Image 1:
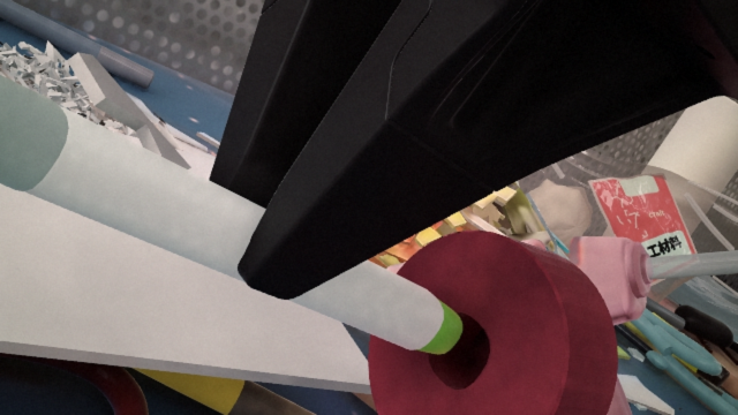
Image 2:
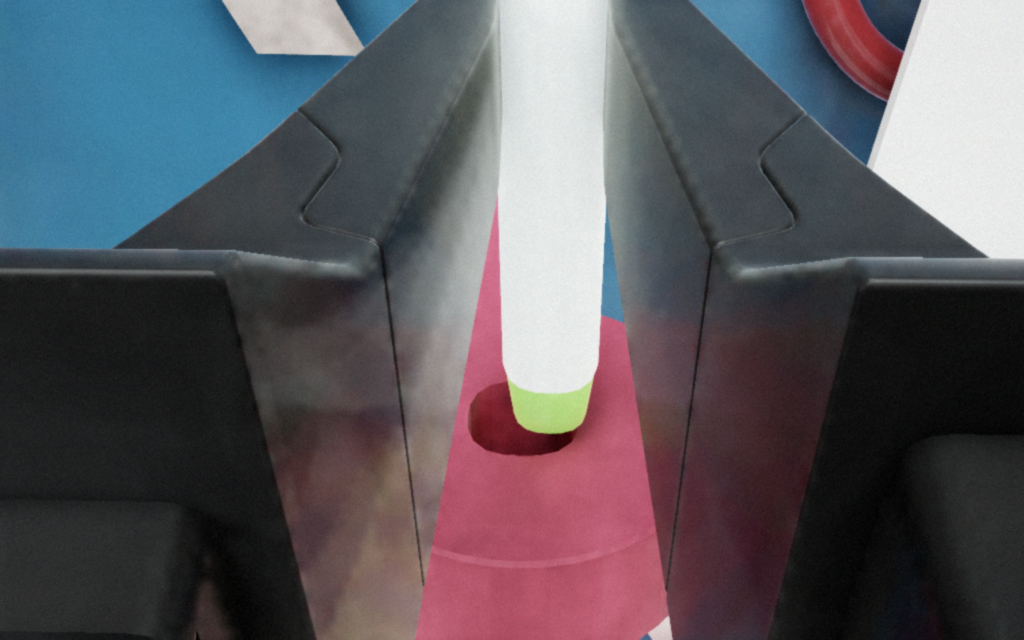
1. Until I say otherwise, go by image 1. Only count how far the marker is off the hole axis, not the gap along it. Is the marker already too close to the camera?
No
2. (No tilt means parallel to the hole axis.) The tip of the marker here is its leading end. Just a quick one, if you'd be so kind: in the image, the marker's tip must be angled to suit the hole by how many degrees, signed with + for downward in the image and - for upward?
-8°
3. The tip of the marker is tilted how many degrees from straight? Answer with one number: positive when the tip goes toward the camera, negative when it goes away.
-4°
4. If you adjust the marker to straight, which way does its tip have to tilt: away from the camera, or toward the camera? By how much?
Toward the camera, 4 degrees
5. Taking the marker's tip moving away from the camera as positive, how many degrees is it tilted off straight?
4°
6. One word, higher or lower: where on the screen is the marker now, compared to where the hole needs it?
higher
